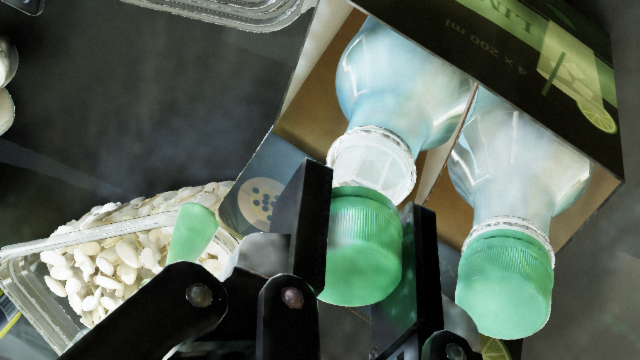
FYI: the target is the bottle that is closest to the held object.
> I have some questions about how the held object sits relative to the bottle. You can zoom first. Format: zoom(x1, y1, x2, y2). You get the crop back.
zoom(280, 140, 440, 300)
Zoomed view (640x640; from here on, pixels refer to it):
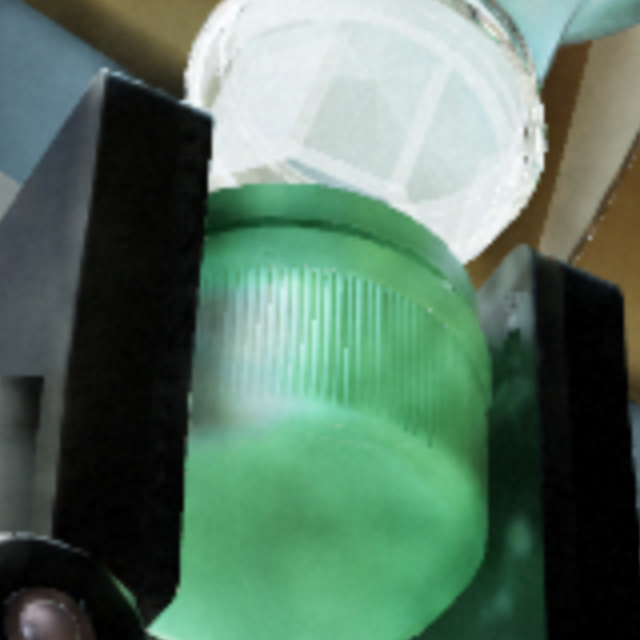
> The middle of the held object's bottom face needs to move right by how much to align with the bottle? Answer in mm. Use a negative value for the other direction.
-0.4
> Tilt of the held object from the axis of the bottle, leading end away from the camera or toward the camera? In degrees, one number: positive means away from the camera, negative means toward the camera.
-4
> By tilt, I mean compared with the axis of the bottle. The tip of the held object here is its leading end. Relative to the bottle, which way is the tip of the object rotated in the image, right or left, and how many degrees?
Left, 15 degrees
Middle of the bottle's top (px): (299, 269)
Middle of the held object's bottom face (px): (285, 316)
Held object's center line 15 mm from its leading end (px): (278, 498)
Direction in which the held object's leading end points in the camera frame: [0.06, -0.69, 0.72]
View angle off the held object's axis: 47 deg
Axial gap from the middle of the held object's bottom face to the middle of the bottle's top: 5.5 mm
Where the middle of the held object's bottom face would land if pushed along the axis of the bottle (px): (307, 265)
